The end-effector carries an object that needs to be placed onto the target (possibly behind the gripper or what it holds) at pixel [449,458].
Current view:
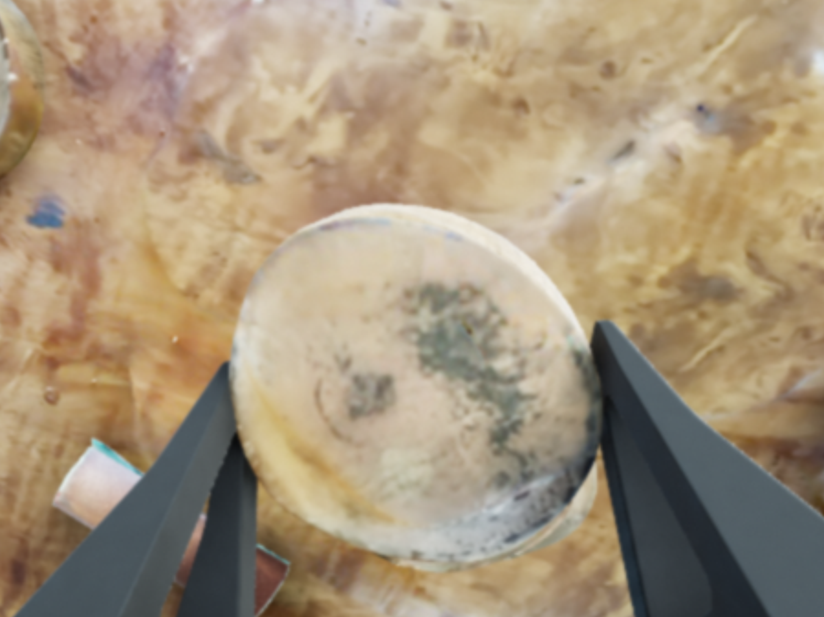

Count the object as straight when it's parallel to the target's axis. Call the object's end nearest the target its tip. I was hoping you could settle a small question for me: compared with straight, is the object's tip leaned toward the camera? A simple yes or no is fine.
Yes
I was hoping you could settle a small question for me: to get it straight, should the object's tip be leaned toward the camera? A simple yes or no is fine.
No
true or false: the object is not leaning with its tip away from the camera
true
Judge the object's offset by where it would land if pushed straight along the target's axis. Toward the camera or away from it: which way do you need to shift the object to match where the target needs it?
Away
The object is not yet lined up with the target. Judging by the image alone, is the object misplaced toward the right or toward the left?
Toward the left
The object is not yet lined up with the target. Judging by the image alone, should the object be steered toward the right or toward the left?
Toward the right
